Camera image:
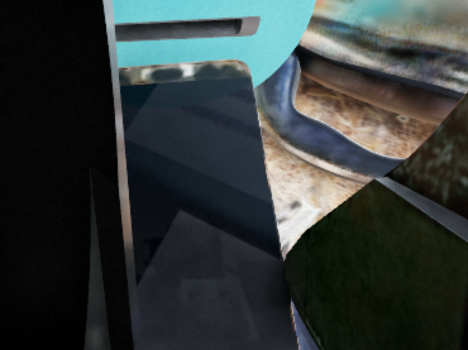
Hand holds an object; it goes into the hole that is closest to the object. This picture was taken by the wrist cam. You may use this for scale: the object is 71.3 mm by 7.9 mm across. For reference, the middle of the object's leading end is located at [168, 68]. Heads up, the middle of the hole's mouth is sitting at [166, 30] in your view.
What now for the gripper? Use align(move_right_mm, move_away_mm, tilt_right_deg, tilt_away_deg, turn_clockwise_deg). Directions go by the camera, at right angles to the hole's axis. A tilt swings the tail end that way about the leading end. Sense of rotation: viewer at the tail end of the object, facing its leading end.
align(-1.1, -2.7, -1, -1, 2)
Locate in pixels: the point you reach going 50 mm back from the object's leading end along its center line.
[171, 163]
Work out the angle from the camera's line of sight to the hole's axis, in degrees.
38.4°
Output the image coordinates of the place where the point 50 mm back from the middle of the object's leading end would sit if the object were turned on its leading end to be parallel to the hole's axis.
[170, 161]
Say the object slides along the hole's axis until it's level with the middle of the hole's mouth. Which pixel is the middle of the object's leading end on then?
[168, 35]
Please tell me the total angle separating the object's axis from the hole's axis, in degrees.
1.6°
